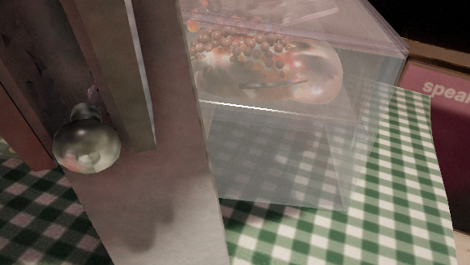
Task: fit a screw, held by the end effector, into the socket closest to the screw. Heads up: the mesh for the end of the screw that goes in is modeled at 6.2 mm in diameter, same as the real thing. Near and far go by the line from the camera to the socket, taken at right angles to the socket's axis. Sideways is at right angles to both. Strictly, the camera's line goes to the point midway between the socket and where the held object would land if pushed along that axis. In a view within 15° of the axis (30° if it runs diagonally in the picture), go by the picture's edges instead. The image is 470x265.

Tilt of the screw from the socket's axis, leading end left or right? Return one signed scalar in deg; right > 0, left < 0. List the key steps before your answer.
Leading end at (86, 114)
10 mm back along its center line: (87, 140)
If it were straight, that would be at (77, 140)
The difference has a component of 9.3 px right
At about 5.64 px/mm, that's 9.3 / 5.64 = 1.6 mm
Its tail end leans asin(1.6 / 10) = 9° that way, so its leading end points left
Answer: -9
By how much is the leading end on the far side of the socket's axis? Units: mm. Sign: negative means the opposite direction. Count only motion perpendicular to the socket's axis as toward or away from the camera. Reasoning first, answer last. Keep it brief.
Leading end at (86, 114), socket at (102, 95)
Gap along the axis ≈ 14.8 mm
Pushed straight in, it lands at (96, 84)
Its miss has a component of 8.7 px to the near side
Scale that way ≈ 3.44 px/mm
Offset = 8.7 / 3.44 = 2.5 mm
Answer: -2.5
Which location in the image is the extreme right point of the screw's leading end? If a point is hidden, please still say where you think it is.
(101, 118)
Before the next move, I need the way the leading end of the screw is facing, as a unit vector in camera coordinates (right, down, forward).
[-0.40, -0.59, 0.70]
